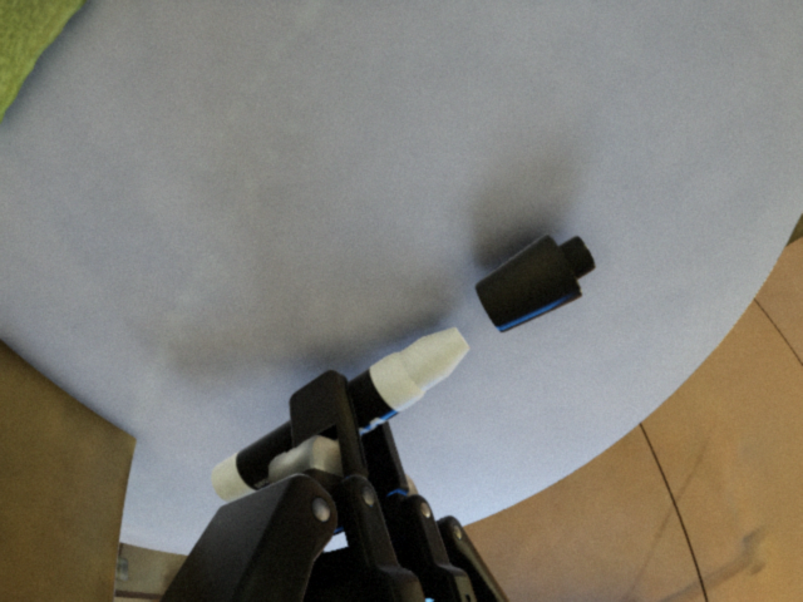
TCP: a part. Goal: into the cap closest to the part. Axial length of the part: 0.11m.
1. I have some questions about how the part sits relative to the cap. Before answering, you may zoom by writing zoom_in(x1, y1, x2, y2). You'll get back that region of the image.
zoom_in(320, 220, 540, 440)
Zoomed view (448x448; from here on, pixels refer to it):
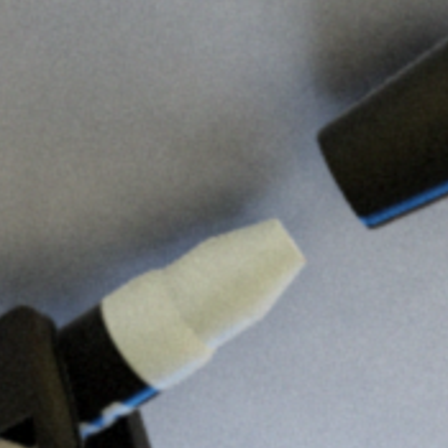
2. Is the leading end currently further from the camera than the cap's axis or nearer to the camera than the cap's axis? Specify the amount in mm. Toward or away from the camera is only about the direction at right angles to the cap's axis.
Hard to tell from this view: probably between 4.0 mm further and 14.0 mm further. A closer look or another angle would help.
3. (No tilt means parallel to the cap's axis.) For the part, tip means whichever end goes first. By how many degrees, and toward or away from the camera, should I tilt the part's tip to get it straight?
12 degrees, toward the camera.
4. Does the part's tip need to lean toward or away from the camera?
It needs to lean toward the camera.
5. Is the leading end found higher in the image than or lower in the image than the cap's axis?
Lower
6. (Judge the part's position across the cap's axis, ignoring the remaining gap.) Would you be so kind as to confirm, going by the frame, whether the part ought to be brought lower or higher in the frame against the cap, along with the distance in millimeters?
Higher, 3.8 mm
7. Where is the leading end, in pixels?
[290, 240]
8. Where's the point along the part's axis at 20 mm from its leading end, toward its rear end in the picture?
[181, 314]
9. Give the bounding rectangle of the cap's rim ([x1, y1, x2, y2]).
[319, 131, 374, 227]
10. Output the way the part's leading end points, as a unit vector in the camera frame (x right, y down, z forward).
[0.81, -0.57, -0.13]
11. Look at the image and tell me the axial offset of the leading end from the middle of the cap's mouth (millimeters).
13.2
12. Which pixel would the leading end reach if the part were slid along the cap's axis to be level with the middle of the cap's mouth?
[368, 198]
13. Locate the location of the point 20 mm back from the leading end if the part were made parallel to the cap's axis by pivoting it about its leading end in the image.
[181, 297]
